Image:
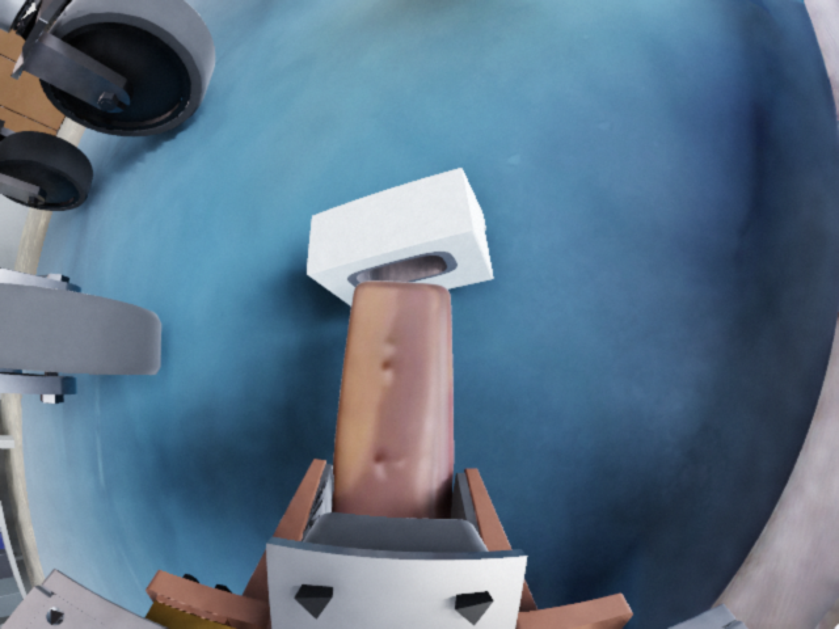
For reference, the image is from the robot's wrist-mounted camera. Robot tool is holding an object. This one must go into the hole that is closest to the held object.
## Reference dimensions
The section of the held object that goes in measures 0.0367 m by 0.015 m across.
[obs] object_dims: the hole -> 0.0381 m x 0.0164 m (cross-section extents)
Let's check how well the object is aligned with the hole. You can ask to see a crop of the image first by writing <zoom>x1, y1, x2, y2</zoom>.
<zoom>210, 120, 620, 530</zoom>
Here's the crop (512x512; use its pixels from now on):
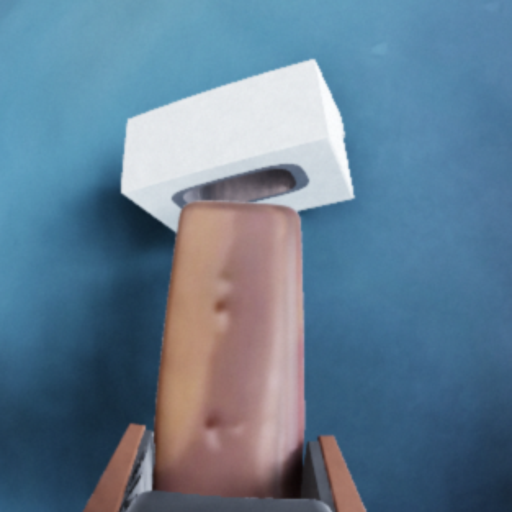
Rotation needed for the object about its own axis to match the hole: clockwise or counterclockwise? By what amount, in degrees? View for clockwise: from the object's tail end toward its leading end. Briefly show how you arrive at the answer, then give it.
Across its leading end, its midline runs from (186, 203) to (295, 209)
Matched to the hole, that would run from (193, 210) to (293, 201)
So it's rolled about 23° clockwise
Answer: counterclockwise, 23 deg
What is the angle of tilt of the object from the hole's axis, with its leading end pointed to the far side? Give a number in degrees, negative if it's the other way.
-7
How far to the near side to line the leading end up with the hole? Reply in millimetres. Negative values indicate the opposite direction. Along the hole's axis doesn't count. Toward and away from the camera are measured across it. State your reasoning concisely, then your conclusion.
Leading end at (240, 206), hole at (239, 190)
Gap along the axis ≈ 11.5 mm
Pushed straight in, it lands at (239, 172)
Its miss has a component of 17.7 px to the near side
Scale that way ≈ 1.58 px/mm
Offset = 17.7 / 1.58 = 11.2 mm
Answer: -11.2
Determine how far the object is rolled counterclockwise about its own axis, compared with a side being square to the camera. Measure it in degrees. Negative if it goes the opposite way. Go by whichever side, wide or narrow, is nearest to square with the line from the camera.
+1
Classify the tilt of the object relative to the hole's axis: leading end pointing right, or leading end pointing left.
right
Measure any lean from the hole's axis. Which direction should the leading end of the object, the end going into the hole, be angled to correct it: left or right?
left
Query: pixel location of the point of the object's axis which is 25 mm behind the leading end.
(235, 289)
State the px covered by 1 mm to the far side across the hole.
1.5
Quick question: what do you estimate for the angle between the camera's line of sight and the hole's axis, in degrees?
61 deg
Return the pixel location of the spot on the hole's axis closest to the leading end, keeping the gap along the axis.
(240, 222)
